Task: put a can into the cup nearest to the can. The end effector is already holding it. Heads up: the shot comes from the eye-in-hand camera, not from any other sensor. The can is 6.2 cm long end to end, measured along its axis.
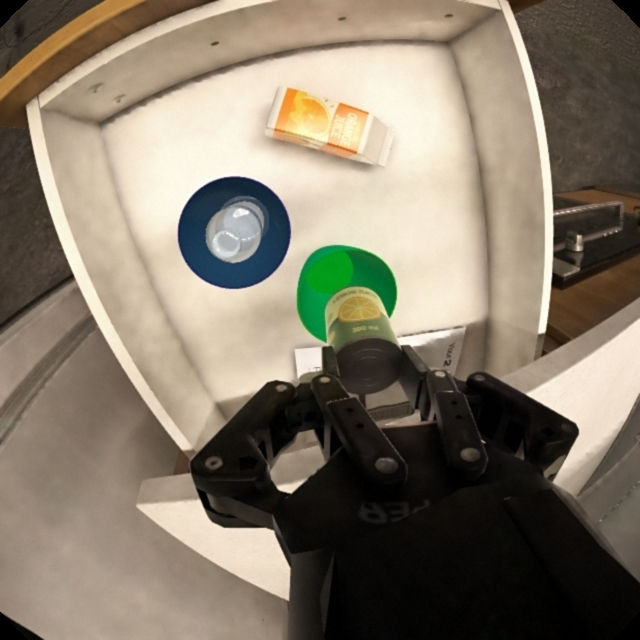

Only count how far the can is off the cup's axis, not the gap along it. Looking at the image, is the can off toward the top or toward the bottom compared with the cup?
It's off toward the bottom of the image.
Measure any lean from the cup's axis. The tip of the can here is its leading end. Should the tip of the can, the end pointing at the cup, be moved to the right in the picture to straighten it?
No
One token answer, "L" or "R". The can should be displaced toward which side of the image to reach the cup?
L
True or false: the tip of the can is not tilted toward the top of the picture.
False
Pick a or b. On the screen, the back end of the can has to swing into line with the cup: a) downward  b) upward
b
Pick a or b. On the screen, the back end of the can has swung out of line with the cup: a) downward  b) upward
a
